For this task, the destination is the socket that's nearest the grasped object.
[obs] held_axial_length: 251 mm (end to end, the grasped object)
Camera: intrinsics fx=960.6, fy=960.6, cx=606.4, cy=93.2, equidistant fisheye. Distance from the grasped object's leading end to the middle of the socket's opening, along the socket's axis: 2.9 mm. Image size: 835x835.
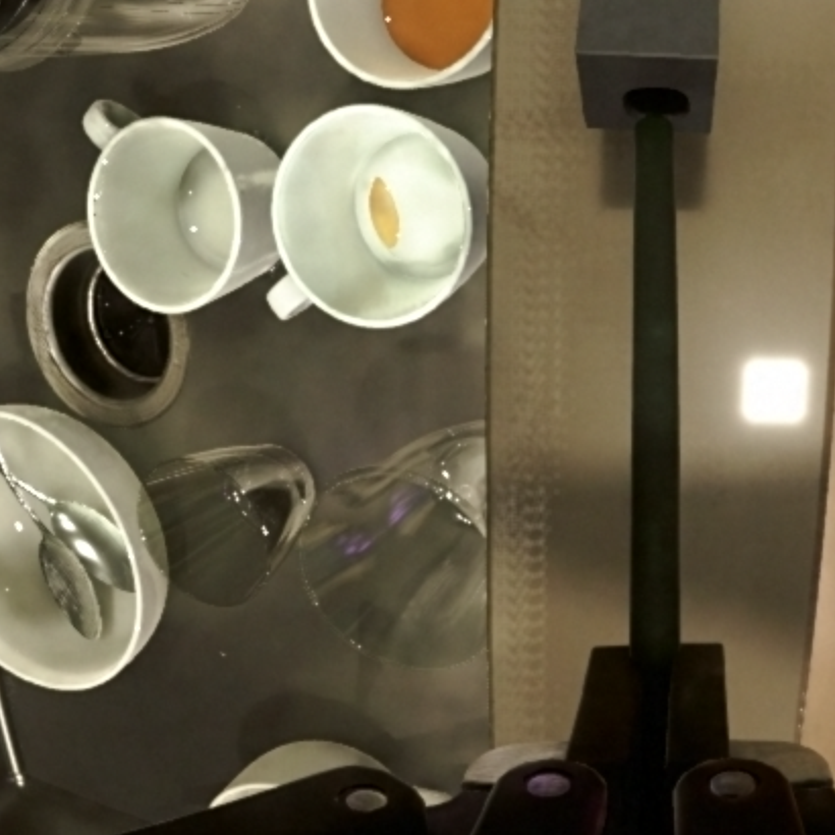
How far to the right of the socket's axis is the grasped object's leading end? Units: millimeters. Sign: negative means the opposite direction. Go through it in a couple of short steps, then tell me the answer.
Leading end at [653, 125], socket at [656, 105]
Gap along the axis ≈ 2.9 mm
Pushed straight in, it lands at [654, 112]
Its miss has a component of 1.0 px left
Scale that way ≈ 5.12 px/mm
Offset = 1.0 / 5.12 = 0.2 mm
Answer: -0.2

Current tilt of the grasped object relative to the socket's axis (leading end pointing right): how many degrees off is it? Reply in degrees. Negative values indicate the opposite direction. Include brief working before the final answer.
Leading end at [653, 125]
50 mm back along its center line: [655, 356]
If it were straight, that would be at [637, 376]
The difference has a component of 16.2 px right
At about 5.93 px/mm, that's 16.2 / 5.93 = 2.7 mm
Its rear end leans asin(2.7 / 50) = 3° that way, so its leading end points left
Answer: -3

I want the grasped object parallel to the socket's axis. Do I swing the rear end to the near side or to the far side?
Far side

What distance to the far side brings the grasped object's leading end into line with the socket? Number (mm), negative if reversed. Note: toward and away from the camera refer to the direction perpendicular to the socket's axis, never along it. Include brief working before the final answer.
Leading end at [653, 125], socket at [656, 105]
Gap along the axis ≈ 2.9 mm
Pushed straight in, it lands at [654, 112]
Its miss has a component of 7.8 px to the far side
Scale that way ≈ 2.57 px/mm
Offset = 7.8 / 2.57 = 3.0 mm
Answer: -3.0
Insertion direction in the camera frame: [0.08, -0.86, 0.51]
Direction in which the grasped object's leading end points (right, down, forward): [0.02, -0.73, 0.68]
